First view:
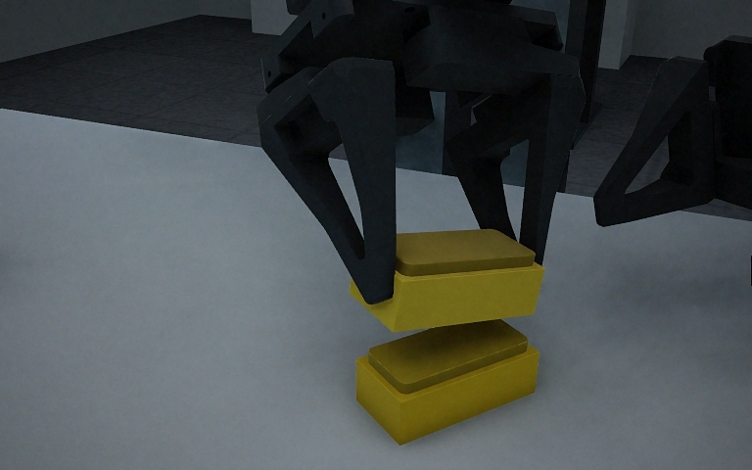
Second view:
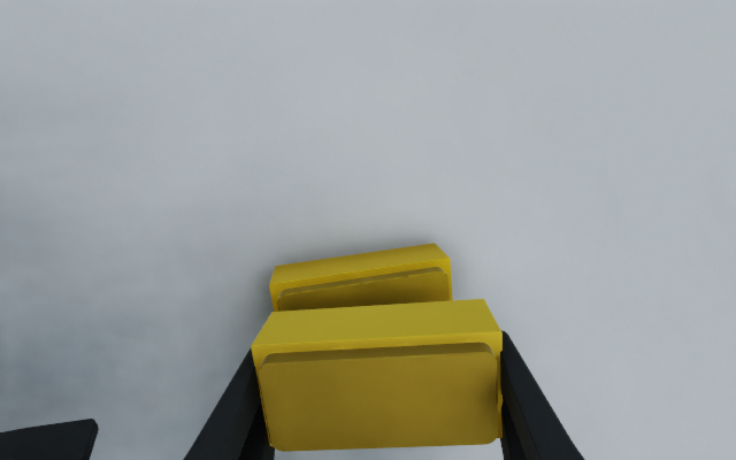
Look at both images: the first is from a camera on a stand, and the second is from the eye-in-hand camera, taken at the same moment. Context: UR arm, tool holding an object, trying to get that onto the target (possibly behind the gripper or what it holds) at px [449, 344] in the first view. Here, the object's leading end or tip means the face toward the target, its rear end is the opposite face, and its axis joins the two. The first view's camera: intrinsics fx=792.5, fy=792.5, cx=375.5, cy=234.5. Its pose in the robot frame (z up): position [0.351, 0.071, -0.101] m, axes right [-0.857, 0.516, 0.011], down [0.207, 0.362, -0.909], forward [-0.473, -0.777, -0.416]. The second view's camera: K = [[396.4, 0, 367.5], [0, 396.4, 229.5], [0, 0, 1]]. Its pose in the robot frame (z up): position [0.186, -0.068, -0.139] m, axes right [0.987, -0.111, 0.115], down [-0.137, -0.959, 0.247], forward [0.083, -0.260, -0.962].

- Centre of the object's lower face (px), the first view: (442, 304)
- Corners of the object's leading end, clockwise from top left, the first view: (348, 292), (483, 280), (534, 314), (392, 333)
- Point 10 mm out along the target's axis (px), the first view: (450, 321)
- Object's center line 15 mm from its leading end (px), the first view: (450, 267)
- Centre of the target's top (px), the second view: (367, 318)
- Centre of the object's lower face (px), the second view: (380, 352)
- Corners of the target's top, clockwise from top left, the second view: (274, 295), (448, 269), (453, 339), (288, 367)
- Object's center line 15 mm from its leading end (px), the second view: (379, 382)
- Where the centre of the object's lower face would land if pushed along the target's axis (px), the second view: (373, 326)
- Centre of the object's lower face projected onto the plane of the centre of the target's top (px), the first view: (440, 341)

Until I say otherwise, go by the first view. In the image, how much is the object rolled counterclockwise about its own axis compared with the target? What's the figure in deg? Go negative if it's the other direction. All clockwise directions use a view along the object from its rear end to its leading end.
-1

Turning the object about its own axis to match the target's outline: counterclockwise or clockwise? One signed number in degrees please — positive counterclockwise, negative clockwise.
1

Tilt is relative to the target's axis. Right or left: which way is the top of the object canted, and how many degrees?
Right, 8 degrees

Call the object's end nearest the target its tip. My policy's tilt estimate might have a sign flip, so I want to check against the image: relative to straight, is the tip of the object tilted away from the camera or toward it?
The tip is tilted toward the camera.

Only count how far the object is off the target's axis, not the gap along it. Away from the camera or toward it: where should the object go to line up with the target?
Toward it

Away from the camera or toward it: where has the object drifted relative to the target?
Away from it

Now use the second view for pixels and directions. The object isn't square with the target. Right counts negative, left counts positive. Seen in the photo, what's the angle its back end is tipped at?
10°

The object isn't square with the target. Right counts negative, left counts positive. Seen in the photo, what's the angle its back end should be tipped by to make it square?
-10°

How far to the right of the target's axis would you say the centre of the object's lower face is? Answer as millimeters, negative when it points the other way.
1.2
